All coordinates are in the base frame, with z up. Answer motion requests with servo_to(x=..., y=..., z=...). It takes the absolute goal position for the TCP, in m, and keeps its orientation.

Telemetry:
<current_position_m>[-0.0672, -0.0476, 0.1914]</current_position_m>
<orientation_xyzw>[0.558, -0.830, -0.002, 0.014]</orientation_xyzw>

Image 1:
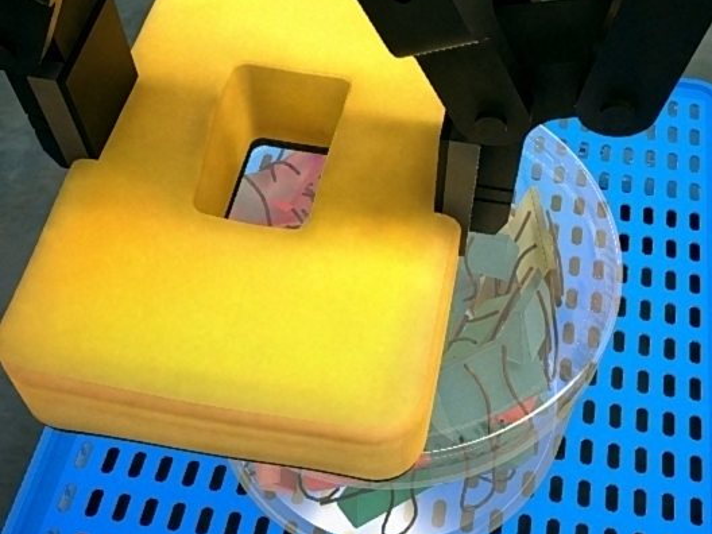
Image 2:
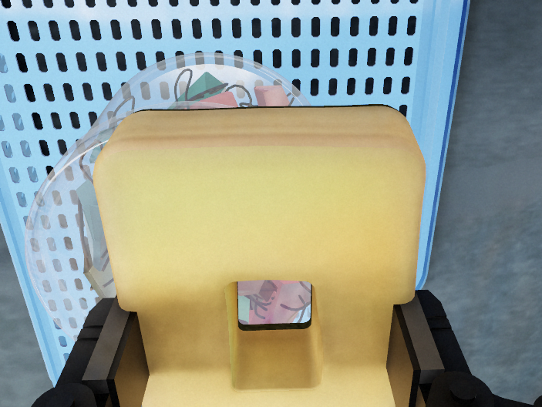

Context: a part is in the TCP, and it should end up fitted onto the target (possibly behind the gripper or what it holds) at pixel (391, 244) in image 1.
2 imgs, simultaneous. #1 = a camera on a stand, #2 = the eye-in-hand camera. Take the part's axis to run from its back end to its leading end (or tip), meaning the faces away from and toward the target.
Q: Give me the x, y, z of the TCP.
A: [-0.0672, -0.0476, 0.1914]

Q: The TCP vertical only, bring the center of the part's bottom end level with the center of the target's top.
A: servo_to(x=-0.0672, y=-0.0476, z=0.1872)
